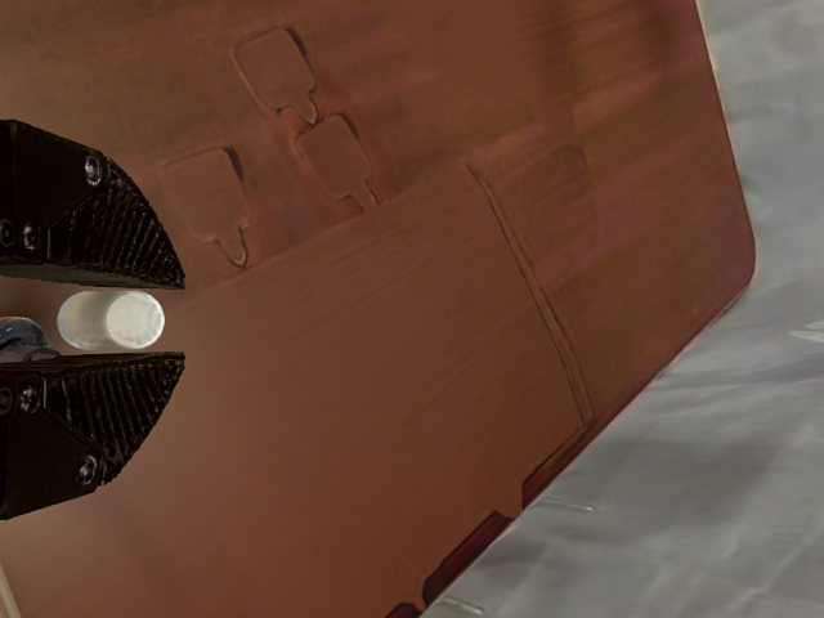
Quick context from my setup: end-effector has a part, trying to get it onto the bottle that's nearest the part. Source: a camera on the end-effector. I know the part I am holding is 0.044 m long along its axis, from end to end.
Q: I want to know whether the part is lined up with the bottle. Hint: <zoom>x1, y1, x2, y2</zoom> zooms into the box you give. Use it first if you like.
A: <zoom>0, 220, 240, 460</zoom>
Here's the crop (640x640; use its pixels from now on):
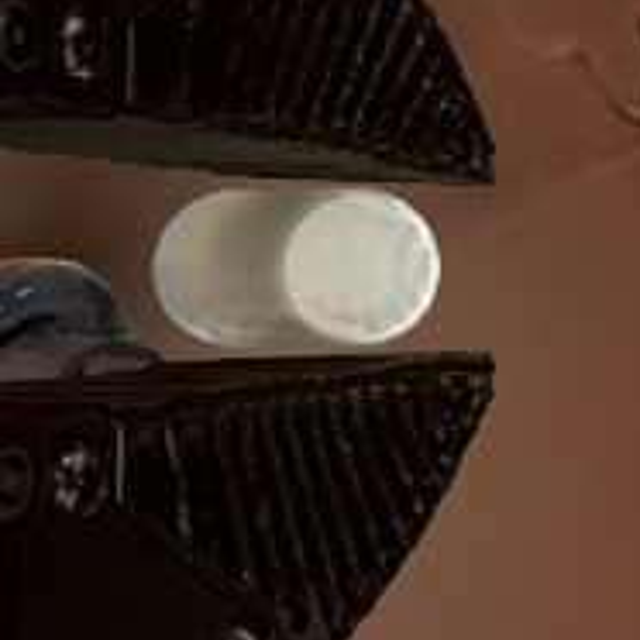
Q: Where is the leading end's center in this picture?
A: (238, 267)
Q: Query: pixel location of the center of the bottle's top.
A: (116, 395)
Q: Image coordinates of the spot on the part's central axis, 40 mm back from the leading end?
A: (350, 268)
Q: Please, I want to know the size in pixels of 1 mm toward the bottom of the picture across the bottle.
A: 8.7
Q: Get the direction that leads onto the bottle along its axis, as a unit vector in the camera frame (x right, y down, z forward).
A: [-0.63, 0.02, 0.78]
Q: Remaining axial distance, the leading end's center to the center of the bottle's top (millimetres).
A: Unclear when looking along the axis: probably 0 to 21 mm. A look from the side would settle it.
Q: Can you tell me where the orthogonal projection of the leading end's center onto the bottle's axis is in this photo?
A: (150, 402)
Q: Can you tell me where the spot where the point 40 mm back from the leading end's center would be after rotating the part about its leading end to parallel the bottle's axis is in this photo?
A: (352, 264)
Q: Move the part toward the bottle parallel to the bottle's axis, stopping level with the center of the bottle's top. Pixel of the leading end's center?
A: (199, 269)
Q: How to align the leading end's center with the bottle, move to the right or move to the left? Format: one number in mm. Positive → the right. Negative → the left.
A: -8.7
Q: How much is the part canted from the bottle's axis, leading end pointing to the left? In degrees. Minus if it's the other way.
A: -0.3
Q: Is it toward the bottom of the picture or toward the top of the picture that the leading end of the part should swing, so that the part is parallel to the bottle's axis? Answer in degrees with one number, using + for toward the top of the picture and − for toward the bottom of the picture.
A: -0.5
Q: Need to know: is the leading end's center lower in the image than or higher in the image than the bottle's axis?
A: higher
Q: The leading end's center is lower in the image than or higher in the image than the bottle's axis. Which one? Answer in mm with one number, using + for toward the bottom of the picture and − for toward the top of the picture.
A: -14.5
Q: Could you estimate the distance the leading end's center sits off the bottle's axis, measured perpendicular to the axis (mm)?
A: 16.9 mm
